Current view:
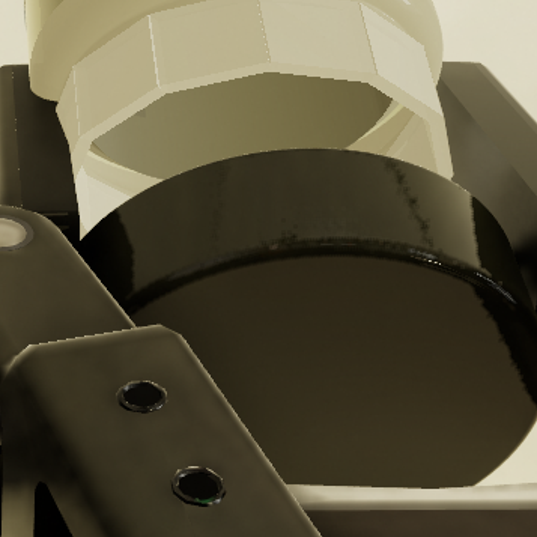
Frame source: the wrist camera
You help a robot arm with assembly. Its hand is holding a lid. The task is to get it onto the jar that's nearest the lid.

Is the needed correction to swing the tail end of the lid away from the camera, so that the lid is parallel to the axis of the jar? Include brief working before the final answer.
If it were straight, the lid would be seen about 61° from end-on
It's seen about 52° from end-on
Its tail end leans 61 - 52 = 9° toward the camera, so its leading end points away from the camera
=> yes
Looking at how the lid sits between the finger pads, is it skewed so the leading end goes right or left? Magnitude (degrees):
0°
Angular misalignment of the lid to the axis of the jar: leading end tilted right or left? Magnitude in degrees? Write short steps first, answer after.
Leading end at x=278, y=311
10 mm back along its center line: x=296, y=397
If it were straight, that would be at x=295, y=407
The difference has a component of 2.7 px right
At about 11.1 px/mm, that's 2.7 / 11.1 = 0.2 mm
Its tail end leans asin(0.2 / 10) = 1° that way, so its leading end points left
=> 1° left
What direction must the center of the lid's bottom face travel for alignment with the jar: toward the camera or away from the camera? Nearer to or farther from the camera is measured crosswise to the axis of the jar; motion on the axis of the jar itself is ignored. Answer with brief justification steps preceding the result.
Leading end at x=278, y=311, jar at x=252, y=186
Gap along the axis ≈ 10.7 mm
Pushed straight on, it lands at x=261, y=217
Its miss has a component of 32.5 px away from the camera
Scale that way ≈ 5.49 px/mm
Offset = 32.5 / 5.49 = 5.9 mm
=> toward
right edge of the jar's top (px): x=454, y=155
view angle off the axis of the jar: 57°
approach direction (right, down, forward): [-0.02, -0.76, 0.65]
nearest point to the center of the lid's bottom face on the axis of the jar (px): x=268, y=281
